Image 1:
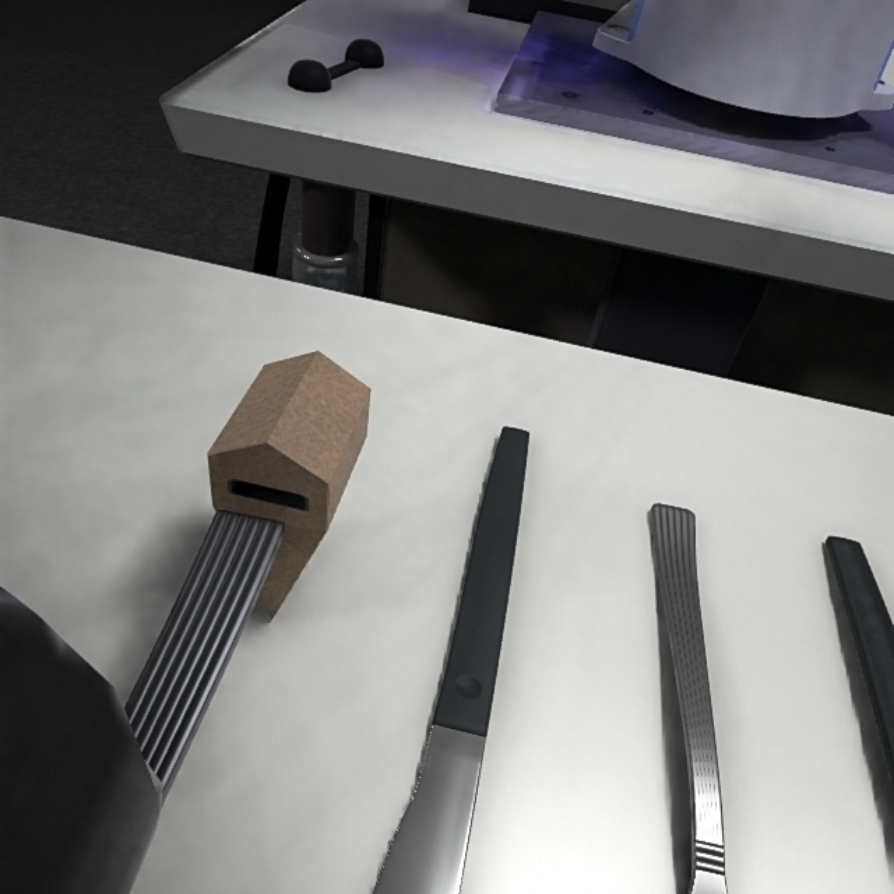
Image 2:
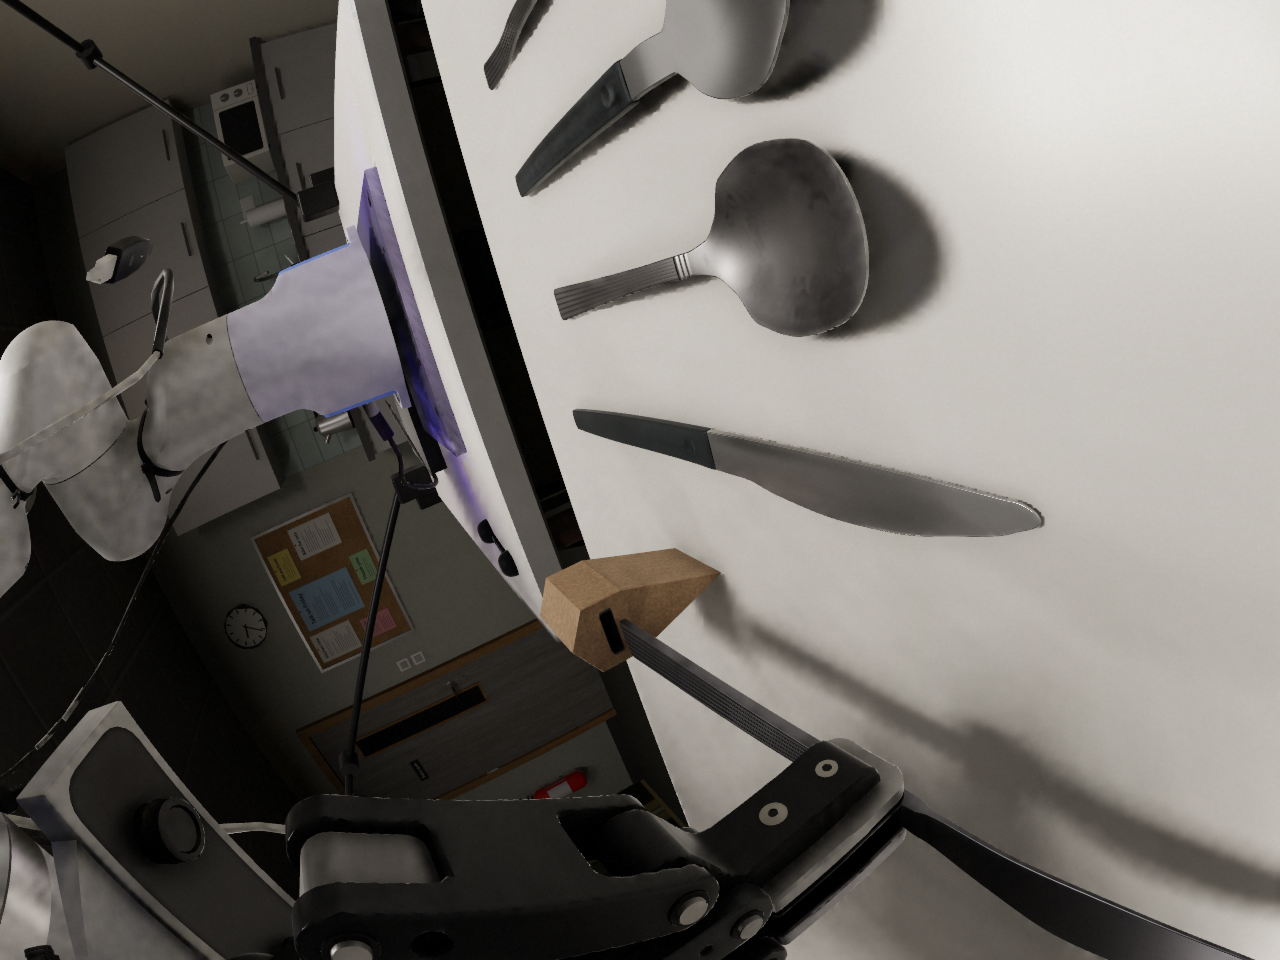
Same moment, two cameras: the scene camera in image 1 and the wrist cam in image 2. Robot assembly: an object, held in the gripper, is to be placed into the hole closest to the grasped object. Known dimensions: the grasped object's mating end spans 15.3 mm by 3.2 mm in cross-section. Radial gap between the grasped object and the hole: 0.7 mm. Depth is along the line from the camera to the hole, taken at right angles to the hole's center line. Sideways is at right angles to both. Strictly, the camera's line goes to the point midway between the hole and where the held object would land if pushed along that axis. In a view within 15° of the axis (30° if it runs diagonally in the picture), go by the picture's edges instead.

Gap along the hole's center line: 3.9 mm
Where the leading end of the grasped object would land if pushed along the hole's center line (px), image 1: [259, 503]
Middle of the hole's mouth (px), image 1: [268, 494]
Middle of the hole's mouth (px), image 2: [611, 632]
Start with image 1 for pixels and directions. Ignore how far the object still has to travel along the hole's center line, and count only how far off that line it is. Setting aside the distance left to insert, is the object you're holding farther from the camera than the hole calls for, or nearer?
Farther
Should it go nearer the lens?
Yes
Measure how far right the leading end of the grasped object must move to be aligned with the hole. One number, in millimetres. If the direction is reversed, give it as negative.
+0.8
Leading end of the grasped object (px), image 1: [252, 516]
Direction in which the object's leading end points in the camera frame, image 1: [0.17, -0.69, 0.70]
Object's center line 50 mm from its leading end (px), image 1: [150, 737]
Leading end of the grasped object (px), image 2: [627, 636]
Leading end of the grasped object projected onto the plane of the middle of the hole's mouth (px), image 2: [622, 632]
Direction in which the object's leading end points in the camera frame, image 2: [-0.51, -0.13, 0.85]
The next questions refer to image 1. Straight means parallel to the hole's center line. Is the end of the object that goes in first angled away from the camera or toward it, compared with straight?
toward
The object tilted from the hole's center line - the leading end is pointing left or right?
Left
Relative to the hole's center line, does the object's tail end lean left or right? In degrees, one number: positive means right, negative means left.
+2
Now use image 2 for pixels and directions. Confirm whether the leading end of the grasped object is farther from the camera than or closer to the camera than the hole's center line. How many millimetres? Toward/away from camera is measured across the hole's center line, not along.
Farther, 3.3 mm
